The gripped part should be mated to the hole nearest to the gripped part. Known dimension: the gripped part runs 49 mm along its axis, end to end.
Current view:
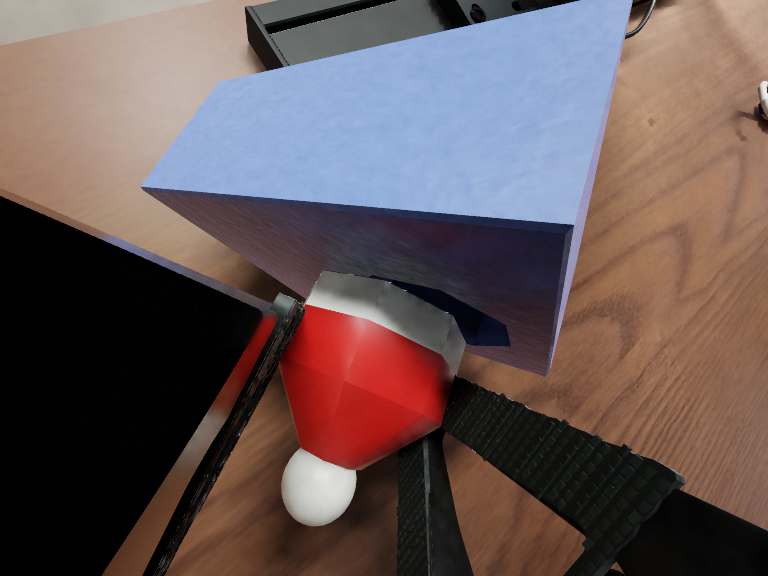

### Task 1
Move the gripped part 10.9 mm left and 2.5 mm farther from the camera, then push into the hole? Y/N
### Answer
No. That move goes the wrong way. Swing the gripped part's tail end 5 deg farther from the camera, pivoting on its leading end. Shift the gripped part 10.9 mm right and 2.5 mm farther from the camera. Then slide it straight in.
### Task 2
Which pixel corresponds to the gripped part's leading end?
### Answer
(386, 313)
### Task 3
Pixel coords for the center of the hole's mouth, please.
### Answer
(430, 315)
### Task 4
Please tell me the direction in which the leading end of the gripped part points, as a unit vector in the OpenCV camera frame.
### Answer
[0.36, -0.86, 0.36]
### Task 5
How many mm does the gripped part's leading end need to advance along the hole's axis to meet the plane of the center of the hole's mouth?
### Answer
4.4 mm
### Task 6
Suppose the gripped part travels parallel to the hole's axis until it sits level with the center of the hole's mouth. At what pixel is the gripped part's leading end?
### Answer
(393, 298)
